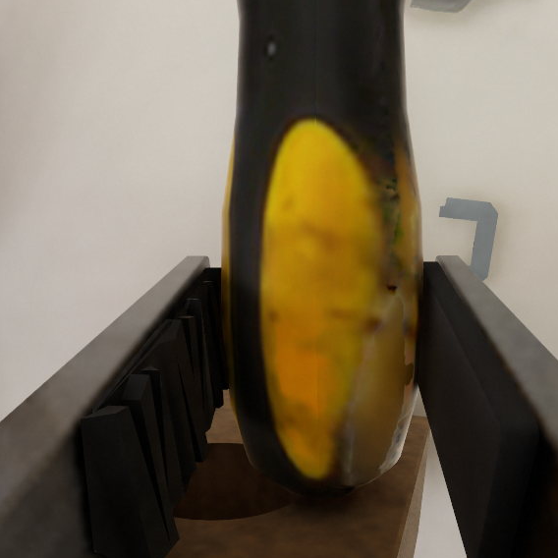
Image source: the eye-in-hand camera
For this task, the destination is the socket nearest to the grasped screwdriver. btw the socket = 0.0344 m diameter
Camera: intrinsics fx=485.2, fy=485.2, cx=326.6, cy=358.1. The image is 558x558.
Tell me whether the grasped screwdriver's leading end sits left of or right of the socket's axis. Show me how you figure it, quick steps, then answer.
Leading end at [323, 476], socket at [220, 474]
Gap along the axis ≈ 0.8 mm
Pushed straight in, it lands at [323, 480]
Its miss has a component of 102.6 px right
Scale that way ≈ 5.23 px/mm
Offset = 102.6 / 5.23 = 19.6 mm
Answer: right
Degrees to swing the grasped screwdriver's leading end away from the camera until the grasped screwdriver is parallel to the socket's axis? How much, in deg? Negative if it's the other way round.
-7
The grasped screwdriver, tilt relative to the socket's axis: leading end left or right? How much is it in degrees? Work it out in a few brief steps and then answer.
Leading end at [323, 476]
50 mm back along its center line: [325, 204]
If it were straight, that would be at [344, 207]
The difference has a component of 23.3 px left
At about 5.94 px/mm, that's 23.3 / 5.94 = 3.9 mm
Its back end leans asin(3.9 / 50) = 4° that way, so its leading end points right
Answer: right, 4°
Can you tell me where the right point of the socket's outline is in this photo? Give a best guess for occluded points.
[310, 477]
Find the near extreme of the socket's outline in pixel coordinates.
[206, 520]
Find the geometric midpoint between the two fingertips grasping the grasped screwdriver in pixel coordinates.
[322, 312]
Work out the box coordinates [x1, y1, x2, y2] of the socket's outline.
[123, 442, 309, 520]
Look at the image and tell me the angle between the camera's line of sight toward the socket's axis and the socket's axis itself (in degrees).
66°
